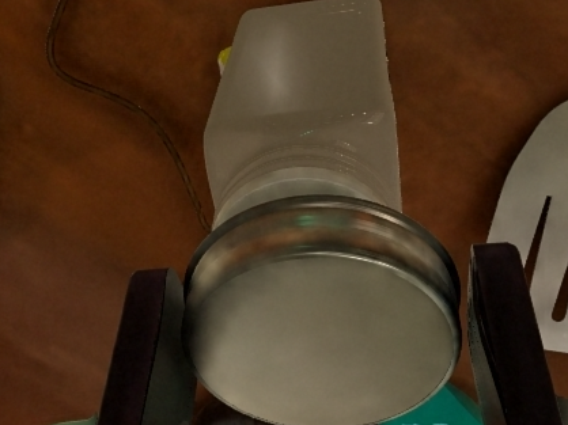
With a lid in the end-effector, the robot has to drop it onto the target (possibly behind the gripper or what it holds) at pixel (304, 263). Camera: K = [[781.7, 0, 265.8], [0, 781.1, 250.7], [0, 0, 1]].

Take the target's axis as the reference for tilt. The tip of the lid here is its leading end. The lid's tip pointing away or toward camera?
toward
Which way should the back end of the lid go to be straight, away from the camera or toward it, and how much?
Toward the camera, 8 degrees.
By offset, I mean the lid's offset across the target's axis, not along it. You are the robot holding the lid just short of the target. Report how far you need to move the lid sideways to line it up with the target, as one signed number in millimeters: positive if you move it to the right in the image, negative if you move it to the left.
-3.1 mm
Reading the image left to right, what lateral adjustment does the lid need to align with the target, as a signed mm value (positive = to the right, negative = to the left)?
-3.1 mm
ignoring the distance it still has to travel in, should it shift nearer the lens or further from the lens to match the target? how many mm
further from the lens, 13.5 mm
